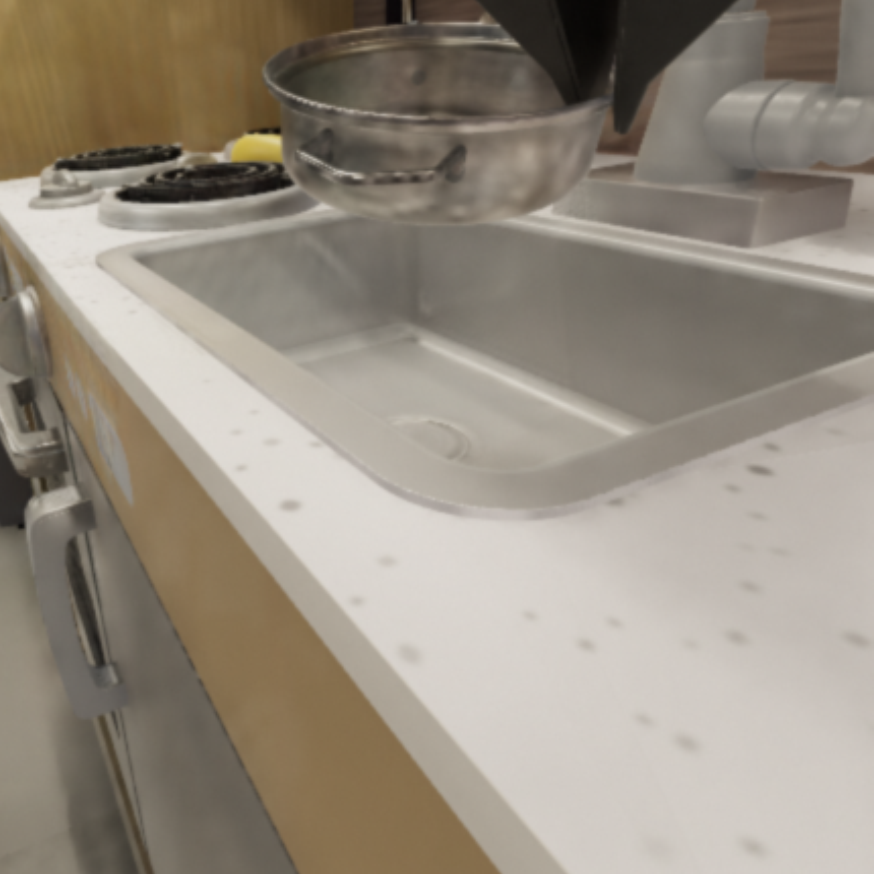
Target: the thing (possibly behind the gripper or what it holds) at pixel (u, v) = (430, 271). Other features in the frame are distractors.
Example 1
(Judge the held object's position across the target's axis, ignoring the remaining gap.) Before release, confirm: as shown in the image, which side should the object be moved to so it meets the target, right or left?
Right

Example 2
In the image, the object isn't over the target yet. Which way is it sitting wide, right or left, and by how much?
Left, 2 mm

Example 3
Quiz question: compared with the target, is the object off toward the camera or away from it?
Toward it

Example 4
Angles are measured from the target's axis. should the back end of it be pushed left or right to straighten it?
left

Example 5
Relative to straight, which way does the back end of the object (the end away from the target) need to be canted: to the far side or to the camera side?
Far side

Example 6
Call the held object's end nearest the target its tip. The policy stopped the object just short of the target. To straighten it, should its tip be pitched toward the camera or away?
Its tip should be pitched toward the camera.

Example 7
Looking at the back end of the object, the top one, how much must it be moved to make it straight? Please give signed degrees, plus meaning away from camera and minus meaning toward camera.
+12.6°
